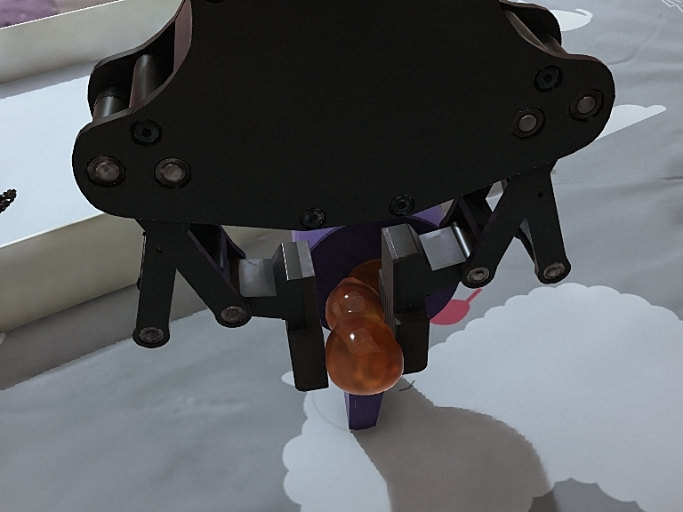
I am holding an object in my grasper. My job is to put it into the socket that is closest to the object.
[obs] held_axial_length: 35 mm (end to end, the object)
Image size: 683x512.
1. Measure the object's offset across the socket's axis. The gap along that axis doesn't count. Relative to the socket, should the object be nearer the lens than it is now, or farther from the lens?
Farther
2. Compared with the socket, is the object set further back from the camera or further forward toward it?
Further forward
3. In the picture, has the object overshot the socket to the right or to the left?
It has overshot to the left.
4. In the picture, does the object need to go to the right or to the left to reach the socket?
It needs to go to the right.
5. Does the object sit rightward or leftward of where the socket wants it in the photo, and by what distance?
Leftward, 7.8 mm
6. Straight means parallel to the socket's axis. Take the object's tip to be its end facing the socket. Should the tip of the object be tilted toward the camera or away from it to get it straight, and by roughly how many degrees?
Toward the camera, 2°
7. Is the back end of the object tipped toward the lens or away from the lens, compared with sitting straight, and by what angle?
Toward the lens, 2°
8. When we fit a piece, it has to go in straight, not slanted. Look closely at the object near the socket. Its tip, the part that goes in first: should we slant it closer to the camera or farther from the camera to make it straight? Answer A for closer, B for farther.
A
